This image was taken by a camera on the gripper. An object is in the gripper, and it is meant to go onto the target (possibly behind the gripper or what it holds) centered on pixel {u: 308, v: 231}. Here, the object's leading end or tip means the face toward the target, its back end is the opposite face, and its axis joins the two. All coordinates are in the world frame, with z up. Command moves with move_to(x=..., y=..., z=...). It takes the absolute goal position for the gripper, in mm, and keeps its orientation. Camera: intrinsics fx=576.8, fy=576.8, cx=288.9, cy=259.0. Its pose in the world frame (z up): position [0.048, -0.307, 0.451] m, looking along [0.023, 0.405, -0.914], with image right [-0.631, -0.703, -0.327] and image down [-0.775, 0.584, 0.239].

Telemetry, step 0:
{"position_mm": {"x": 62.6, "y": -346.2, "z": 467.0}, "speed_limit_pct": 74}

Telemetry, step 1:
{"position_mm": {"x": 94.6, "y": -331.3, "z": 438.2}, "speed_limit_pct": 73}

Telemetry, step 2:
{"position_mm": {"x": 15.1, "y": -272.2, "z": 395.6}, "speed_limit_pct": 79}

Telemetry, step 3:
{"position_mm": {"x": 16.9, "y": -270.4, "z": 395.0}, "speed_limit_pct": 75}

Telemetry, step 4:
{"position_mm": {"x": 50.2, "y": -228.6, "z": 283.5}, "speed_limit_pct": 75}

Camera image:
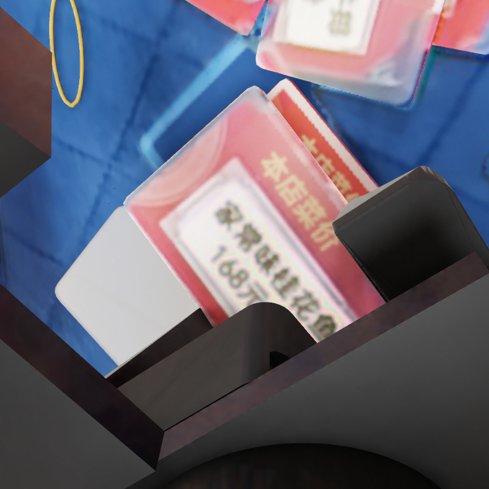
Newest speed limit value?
75%
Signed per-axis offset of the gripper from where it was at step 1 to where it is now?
{"x": -44.4, "y": 102.7, "z": -154.7}
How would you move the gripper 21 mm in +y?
move_to(x=50.2, y=-207.6, z=283.5)
